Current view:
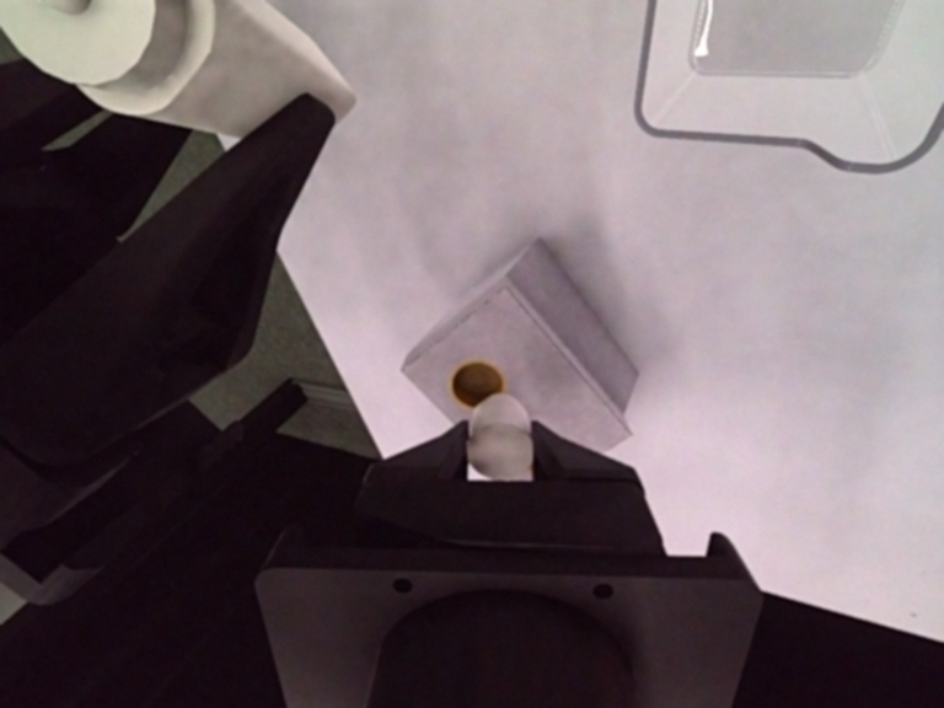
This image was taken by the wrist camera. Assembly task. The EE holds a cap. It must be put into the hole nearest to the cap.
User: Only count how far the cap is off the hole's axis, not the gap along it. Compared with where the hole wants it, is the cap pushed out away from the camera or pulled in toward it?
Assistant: Pushed out
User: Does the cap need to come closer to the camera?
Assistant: Yes.
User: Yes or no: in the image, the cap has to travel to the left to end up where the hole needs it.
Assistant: Yes
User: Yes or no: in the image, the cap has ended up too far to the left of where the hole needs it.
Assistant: No
